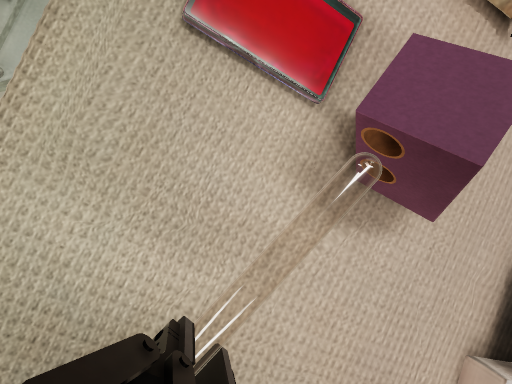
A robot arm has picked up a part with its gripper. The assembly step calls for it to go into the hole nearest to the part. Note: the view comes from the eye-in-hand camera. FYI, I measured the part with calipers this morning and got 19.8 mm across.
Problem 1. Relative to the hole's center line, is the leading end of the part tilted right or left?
Right
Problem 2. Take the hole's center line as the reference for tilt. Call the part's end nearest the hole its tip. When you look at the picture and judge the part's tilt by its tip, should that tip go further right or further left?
The tip should go further left.
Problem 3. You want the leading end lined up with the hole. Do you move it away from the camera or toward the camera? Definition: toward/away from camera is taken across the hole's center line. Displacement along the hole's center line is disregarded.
Away
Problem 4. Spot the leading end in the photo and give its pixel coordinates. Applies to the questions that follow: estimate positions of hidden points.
[375, 157]
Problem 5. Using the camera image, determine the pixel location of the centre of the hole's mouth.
[381, 143]
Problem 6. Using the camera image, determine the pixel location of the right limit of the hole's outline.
[400, 154]
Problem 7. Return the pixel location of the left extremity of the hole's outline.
[364, 132]
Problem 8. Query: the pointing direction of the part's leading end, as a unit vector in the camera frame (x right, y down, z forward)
[0.70, -0.71, 0.09]
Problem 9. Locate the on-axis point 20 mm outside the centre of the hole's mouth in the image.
[363, 169]
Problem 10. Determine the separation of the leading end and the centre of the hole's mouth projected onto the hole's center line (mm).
12.7
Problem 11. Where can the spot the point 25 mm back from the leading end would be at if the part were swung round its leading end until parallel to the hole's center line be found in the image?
[350, 191]
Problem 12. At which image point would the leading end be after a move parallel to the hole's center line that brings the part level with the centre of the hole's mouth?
[387, 140]
